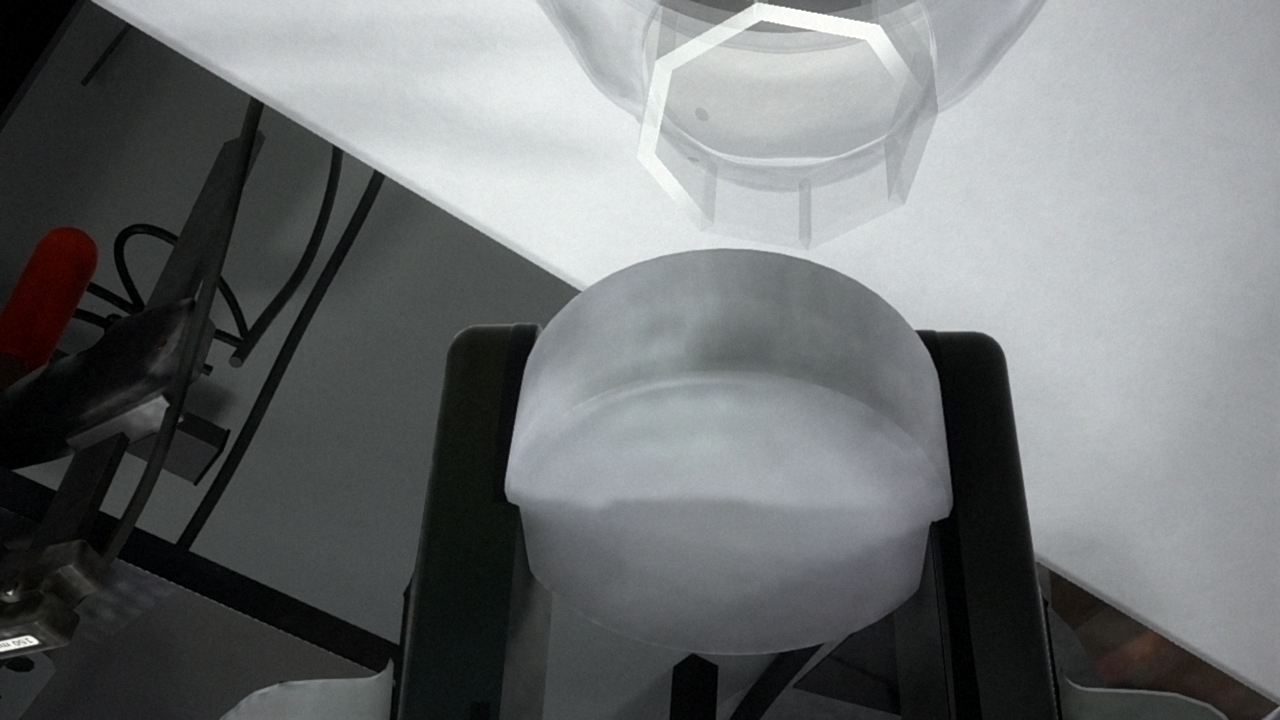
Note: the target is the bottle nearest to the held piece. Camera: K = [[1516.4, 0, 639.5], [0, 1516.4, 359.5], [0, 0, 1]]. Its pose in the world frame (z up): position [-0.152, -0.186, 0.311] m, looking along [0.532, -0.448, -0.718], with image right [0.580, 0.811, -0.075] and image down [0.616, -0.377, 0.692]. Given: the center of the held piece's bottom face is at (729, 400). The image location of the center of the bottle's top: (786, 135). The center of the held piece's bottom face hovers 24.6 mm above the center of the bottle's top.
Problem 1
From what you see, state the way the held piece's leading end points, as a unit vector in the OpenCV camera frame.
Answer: [0.06, -0.69, 0.72]
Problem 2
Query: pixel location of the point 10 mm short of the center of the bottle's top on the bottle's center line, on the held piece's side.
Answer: (785, 212)
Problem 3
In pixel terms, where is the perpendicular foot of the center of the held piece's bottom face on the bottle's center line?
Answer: (784, 344)
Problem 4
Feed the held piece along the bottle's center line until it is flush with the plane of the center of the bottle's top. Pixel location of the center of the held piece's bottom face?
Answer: (739, 190)
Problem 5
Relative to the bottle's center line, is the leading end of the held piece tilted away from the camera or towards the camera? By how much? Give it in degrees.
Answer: 0 degrees
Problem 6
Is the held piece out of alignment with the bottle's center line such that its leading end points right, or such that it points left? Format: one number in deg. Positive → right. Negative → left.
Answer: -1
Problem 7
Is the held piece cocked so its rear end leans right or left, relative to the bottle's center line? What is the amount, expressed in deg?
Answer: right, 1 degree
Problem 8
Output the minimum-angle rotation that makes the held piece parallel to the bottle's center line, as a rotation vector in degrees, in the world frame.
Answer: [0, -1, 0]
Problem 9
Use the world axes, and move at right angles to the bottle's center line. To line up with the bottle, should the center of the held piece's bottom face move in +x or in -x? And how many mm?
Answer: -x, 2.6 mm
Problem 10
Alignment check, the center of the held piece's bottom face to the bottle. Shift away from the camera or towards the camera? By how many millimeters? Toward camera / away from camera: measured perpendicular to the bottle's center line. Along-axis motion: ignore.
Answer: towards, 5.6 mm
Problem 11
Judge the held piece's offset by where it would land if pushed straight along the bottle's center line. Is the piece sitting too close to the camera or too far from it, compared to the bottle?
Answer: Too far
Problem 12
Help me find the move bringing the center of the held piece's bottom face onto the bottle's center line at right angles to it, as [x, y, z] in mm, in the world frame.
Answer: [-2.6, 6.2, 0.0]
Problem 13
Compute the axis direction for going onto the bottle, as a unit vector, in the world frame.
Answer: [0.00, 0.00, -1.00]
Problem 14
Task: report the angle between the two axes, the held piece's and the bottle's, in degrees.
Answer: 1 degree
